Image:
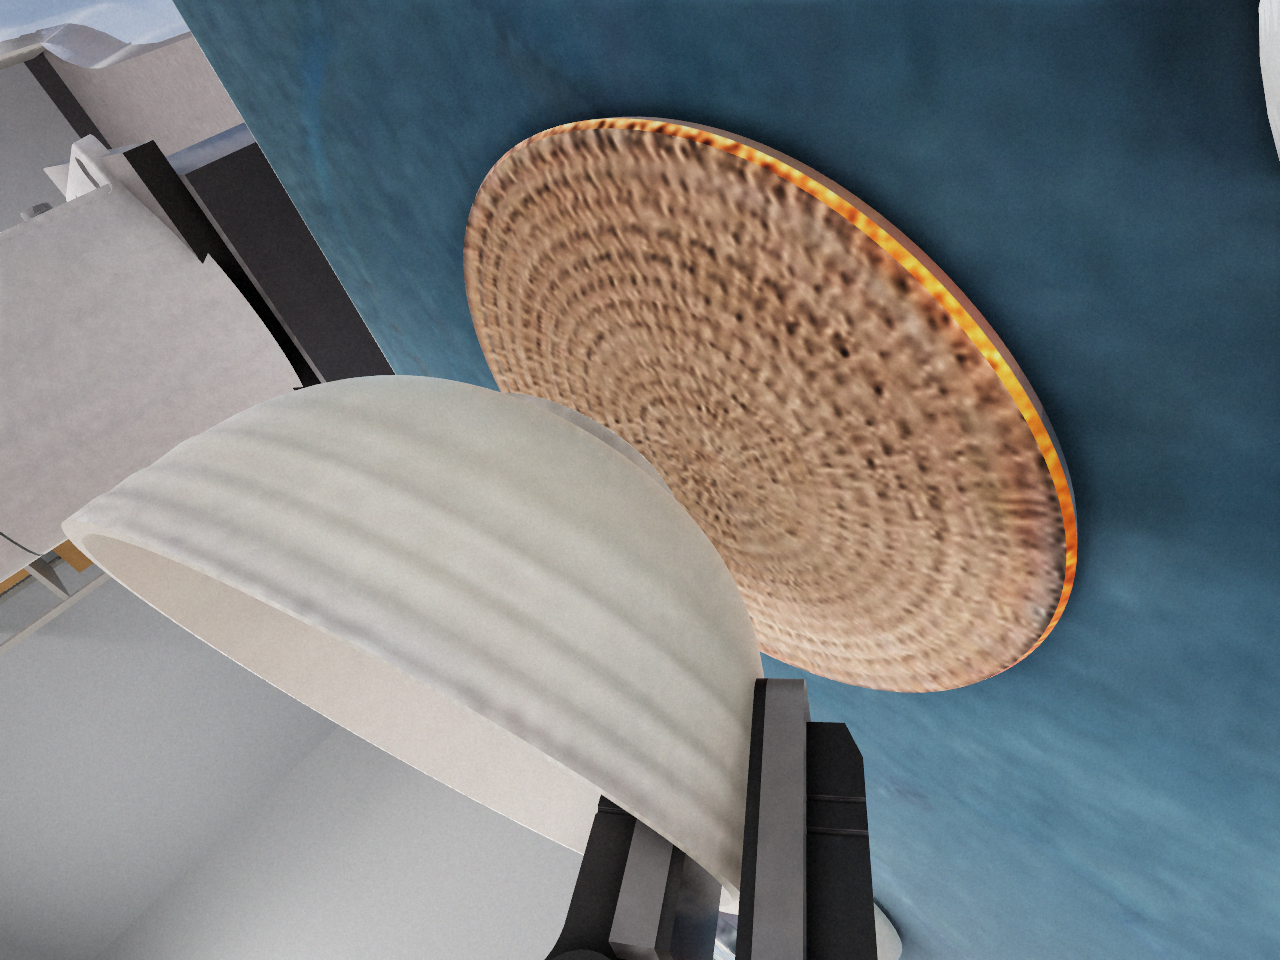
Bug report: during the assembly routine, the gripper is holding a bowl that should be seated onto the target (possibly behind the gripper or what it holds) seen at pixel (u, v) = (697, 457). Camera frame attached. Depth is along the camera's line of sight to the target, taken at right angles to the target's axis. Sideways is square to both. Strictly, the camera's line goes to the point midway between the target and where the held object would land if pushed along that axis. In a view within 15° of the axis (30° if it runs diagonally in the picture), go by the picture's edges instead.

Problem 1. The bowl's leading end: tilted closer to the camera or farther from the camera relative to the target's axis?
Farther

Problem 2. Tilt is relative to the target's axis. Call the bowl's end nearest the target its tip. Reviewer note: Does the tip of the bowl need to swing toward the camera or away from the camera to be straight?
The tip needs to swing 5° toward the camera.
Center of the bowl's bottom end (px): x=569, y=480
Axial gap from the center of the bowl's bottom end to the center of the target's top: 31 mm
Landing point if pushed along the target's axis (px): x=660, y=396
